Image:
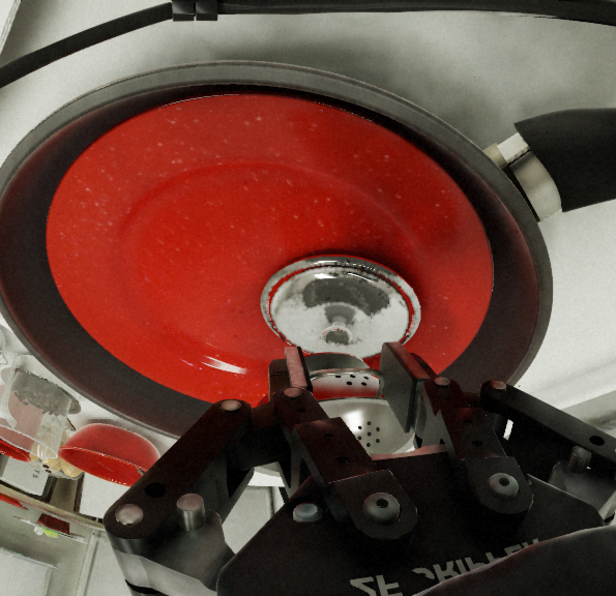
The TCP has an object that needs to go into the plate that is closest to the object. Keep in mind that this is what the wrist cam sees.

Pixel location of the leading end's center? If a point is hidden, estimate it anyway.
[321, 381]
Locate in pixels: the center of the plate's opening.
[259, 315]
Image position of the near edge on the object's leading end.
[327, 351]
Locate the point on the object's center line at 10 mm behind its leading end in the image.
[323, 396]
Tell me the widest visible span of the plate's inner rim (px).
438 px
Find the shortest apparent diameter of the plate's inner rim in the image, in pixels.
303 px
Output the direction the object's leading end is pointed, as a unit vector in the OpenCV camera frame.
[-0.02, -0.72, 0.69]
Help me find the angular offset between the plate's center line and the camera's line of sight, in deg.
53°
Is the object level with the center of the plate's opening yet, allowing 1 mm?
no
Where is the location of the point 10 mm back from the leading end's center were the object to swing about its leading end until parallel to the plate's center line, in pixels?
[320, 397]
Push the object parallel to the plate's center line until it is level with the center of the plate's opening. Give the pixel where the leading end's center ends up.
[323, 342]
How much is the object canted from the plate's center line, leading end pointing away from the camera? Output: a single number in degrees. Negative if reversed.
3
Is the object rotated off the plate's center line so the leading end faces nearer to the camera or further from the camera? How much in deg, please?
further, 3°
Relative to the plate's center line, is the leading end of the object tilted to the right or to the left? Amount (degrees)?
left, 9°
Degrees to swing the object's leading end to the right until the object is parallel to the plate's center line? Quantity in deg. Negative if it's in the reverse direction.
9
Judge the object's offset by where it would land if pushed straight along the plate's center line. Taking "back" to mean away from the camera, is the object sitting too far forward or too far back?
too far back
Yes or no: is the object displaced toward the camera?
No
